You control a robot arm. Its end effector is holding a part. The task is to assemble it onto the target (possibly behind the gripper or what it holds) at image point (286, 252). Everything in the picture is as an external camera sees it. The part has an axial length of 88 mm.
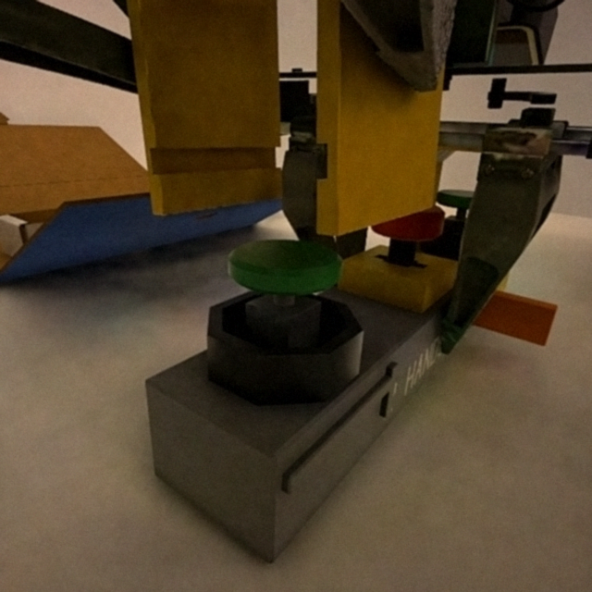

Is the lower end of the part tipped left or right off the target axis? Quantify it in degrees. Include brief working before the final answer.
Lower end at (294, 210)
30 mm back along its center line: (292, 90)
If it were straight, that would be at (300, 89)
The difference has a component of 7.3 px left
At about 4.0 px/mm, that's 7.3 / 4.0 = 1.8 mm
Its top leans asin(1.8 / 30) = 3° that way, so its lower end points right
Answer: Right, 3 degrees
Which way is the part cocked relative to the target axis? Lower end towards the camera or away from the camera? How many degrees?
Towards, 3 degrees
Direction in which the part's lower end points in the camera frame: [0.02, 0.95, 0.32]
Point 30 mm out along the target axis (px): (290, 138)
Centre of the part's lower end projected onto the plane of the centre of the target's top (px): (292, 250)
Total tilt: 5 degrees
